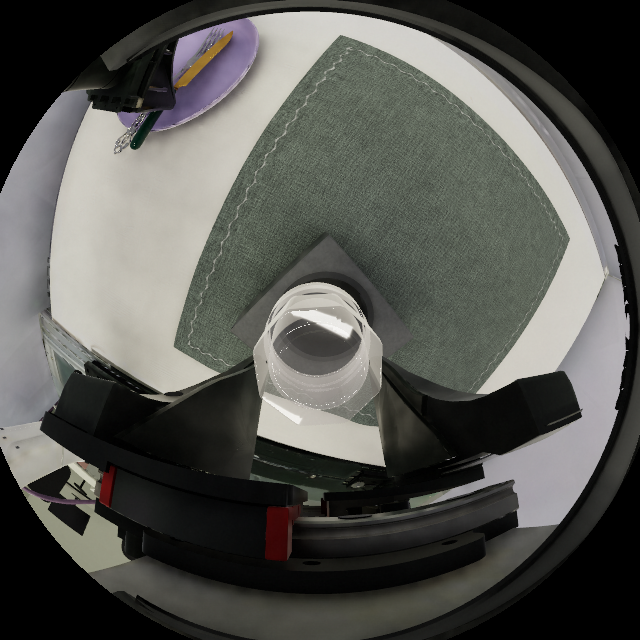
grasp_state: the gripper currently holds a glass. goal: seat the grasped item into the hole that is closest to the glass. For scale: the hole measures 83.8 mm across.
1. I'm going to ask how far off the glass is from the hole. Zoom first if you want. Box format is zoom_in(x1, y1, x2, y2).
zoom_in(190, 200, 420, 430)
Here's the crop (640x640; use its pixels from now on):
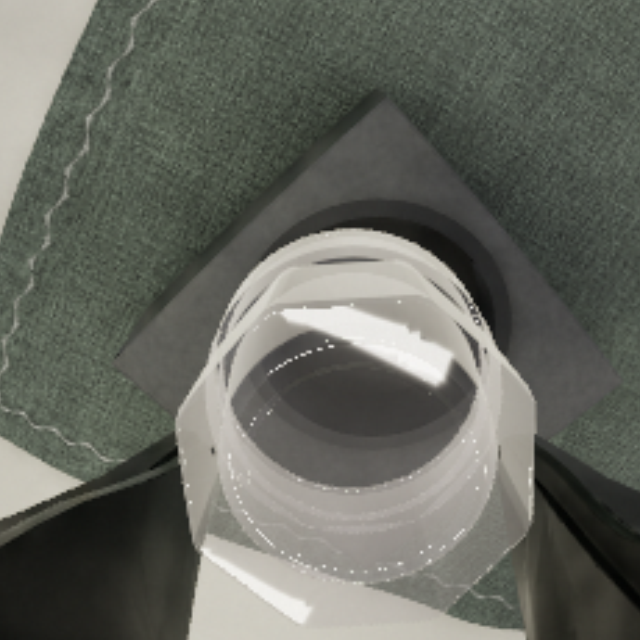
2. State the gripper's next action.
Swing the glass's back end 15° away from the camera, pivoting on its leading end. Shift the glass 8.9 mm right and 4.1 mm away from the camera. Then slide it straight in.
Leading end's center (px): (352, 366)
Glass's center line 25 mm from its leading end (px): (353, 387)
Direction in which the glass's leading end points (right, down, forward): [-0.03, -0.17, 0.99]
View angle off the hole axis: 25°
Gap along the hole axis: 30.0 mm
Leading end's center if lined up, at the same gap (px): (382, 375)
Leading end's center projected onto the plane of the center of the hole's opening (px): (349, 327)
